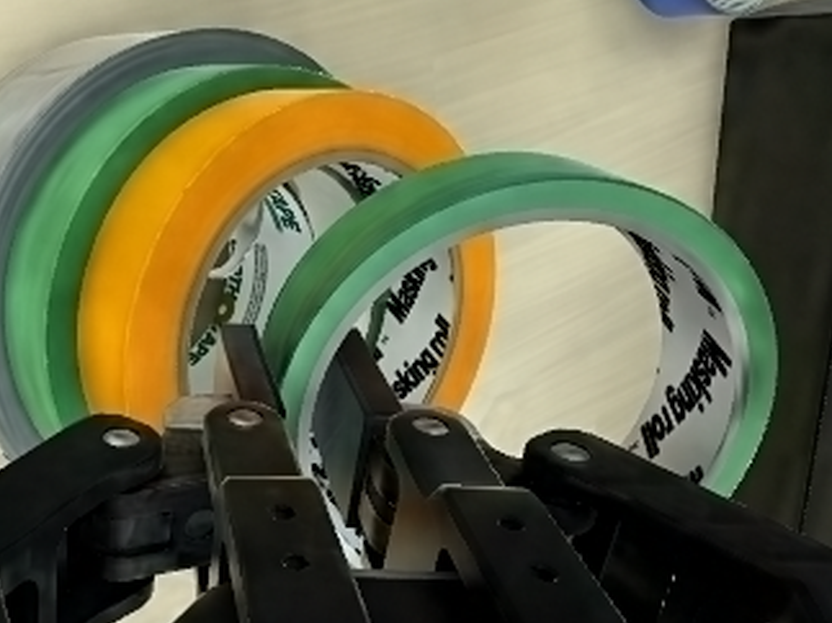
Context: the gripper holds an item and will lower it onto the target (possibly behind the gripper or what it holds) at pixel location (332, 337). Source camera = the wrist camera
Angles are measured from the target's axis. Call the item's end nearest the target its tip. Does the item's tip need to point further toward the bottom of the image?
Yes

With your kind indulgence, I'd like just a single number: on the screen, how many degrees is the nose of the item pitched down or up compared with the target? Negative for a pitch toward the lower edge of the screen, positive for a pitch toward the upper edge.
+14.7°

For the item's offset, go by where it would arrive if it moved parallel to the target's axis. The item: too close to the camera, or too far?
Too far

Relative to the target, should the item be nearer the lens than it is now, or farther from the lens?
Nearer

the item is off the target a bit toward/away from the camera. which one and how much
away, 14.1 mm

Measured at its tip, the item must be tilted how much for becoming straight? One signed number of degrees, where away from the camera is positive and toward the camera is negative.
-24.0°

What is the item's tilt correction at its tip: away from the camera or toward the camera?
The tip needs 24.0° toward the camera.
